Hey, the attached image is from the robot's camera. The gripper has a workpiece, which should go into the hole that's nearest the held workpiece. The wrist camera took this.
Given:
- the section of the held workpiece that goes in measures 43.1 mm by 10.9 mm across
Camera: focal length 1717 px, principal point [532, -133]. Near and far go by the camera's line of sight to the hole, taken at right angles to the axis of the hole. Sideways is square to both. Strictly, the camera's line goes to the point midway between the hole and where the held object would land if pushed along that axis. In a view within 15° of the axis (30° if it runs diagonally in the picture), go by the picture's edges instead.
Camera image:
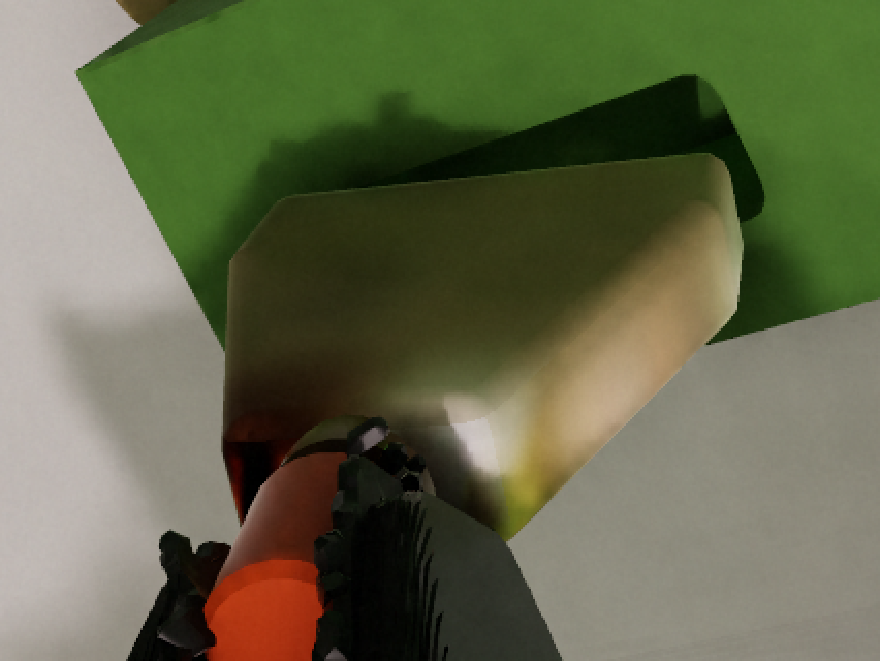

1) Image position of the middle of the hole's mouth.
[514, 213]
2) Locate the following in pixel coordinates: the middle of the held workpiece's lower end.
[505, 223]
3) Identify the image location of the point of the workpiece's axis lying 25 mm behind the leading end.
[428, 358]
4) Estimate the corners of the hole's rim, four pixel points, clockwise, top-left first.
[280, 214], [705, 66], [776, 213], [347, 342]
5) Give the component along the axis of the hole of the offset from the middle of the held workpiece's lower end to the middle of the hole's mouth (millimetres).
2.9
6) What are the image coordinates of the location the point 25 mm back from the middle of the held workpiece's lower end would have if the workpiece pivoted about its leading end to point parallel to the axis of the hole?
[393, 376]
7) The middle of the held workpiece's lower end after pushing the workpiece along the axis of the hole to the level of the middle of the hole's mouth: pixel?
[516, 208]
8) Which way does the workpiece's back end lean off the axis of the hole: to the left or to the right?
right
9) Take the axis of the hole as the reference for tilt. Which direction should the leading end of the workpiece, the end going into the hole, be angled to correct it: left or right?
right
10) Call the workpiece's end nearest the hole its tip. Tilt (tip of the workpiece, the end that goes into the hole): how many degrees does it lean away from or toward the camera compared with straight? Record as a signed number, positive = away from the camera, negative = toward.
8°
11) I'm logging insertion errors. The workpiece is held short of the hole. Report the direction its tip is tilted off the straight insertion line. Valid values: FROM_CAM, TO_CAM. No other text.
FROM_CAM
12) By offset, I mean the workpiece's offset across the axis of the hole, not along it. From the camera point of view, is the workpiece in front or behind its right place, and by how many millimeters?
In front, 0.6 mm
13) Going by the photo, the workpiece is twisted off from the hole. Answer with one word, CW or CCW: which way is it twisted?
CW
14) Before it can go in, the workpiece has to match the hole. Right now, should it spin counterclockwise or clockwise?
counterclockwise
